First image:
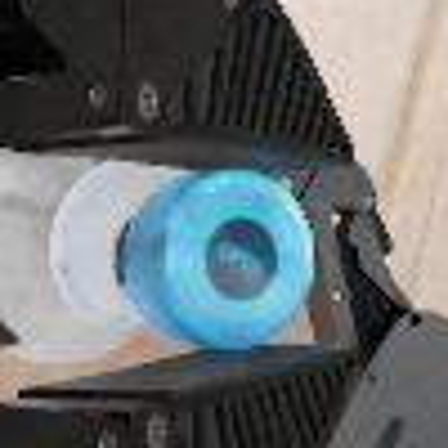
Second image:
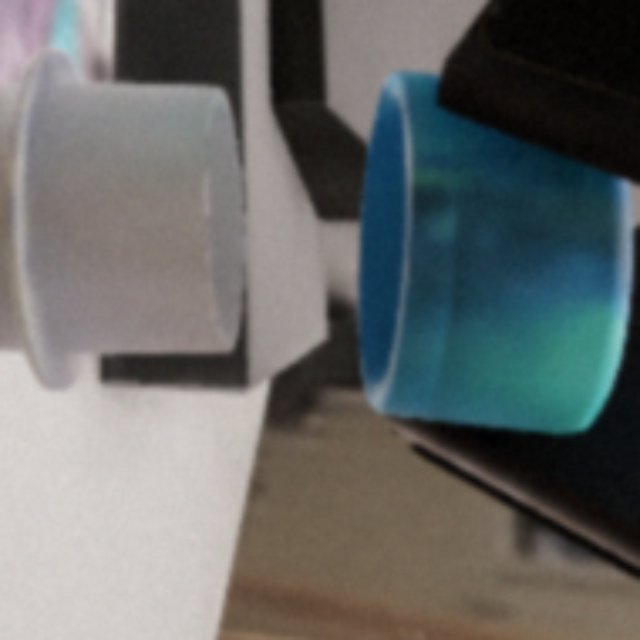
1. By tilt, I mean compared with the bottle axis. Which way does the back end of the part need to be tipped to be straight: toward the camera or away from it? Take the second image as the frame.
The back end needs to be tipped toward the camera.
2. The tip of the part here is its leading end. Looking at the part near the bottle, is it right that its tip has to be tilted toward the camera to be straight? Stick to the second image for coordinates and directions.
No
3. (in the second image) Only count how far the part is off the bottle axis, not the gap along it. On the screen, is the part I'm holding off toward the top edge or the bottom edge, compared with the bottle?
bottom
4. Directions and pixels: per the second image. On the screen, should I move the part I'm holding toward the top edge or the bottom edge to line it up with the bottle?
top
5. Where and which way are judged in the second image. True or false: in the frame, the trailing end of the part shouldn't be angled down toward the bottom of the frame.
True
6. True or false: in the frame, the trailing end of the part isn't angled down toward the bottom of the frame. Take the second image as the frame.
False
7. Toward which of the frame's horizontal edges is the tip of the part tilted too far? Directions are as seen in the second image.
Toward the top edge
